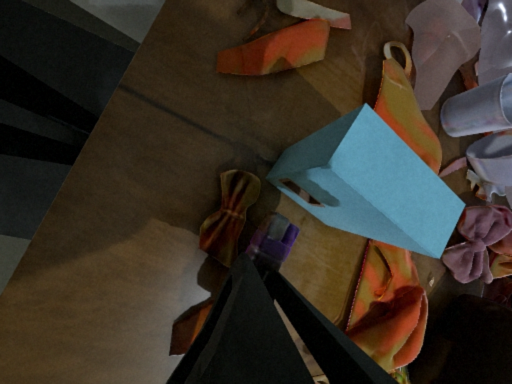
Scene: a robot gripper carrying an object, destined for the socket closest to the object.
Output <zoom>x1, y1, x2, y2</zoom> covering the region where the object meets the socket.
<zoom>220, 140, 370, 290</zoom>
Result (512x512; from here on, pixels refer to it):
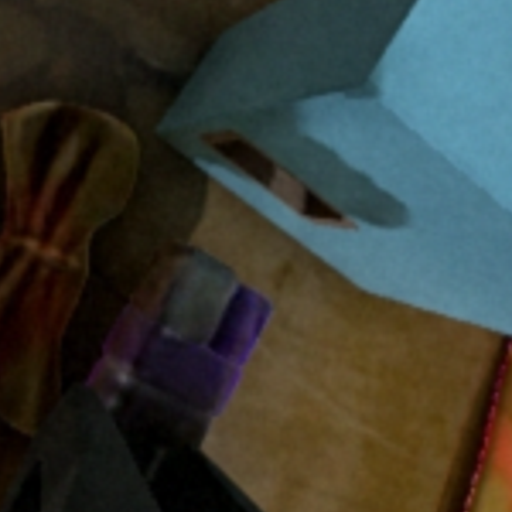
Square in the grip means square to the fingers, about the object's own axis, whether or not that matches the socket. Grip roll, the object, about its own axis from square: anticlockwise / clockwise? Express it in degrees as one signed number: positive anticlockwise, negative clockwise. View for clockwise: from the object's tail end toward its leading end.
-11
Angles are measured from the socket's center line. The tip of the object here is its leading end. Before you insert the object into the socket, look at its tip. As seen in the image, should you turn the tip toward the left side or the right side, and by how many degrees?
The right side, 4 degrees
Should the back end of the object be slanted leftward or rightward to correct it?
It should be slanted leftward.
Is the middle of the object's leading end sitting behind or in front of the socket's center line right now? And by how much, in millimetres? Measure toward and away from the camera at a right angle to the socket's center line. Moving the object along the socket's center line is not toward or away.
Unclear from this view: probably between 0.0 mm and 10.0 mm behind. A closer look or another angle would help.
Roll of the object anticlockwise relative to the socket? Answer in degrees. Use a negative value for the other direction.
-12
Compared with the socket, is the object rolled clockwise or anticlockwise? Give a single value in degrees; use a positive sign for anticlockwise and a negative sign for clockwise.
-12
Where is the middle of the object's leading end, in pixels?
(221, 265)
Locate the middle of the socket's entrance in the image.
(275, 181)
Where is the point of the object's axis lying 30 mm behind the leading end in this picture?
(139, 418)
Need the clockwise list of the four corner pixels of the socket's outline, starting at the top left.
(209, 143), (242, 139), (348, 222), (303, 216)
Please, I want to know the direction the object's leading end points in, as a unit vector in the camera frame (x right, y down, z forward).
[0.49, -0.86, 0.14]
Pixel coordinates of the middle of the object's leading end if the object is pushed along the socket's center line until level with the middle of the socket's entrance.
(272, 185)
